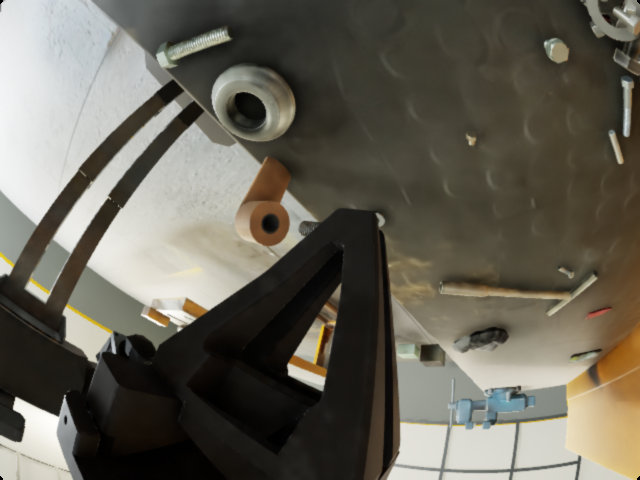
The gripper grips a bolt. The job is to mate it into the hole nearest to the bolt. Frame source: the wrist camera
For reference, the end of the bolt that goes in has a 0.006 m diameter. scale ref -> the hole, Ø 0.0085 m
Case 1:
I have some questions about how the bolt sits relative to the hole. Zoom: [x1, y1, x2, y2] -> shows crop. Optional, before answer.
[210, 190, 320, 300]
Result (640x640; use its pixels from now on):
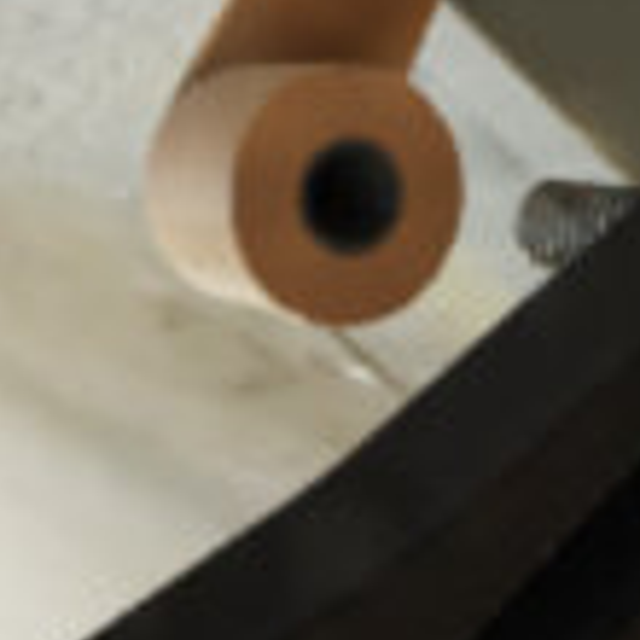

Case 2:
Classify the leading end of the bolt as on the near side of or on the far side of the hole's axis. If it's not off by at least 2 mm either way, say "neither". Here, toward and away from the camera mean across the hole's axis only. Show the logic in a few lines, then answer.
Leading end at (535, 223), hole at (351, 196)
Gap along the axis ≈ 33.6 mm
Pushed straight in, it lands at (316, 193)
Its miss has a component of 35.7 px to the near side
Scale that way ≈ 10.5 px/mm
Offset = 35.7 / 10.5 = 3.4 mm
Final answer: near side

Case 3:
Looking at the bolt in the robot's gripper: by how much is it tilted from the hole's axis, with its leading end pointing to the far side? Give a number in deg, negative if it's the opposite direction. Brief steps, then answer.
If it were straight, the bolt would be seen about 34° from end-on
It's seen about 55° from end-on
Its rear end leans 55 - 34 = 21° to the far side, so its leading end points to the near side
Final answer: -21
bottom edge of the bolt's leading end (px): (530, 268)
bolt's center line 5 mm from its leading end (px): (598, 229)
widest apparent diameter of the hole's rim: 101 px
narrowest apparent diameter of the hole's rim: 89 px
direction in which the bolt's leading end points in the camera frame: [-0.85, -0.10, 0.52]
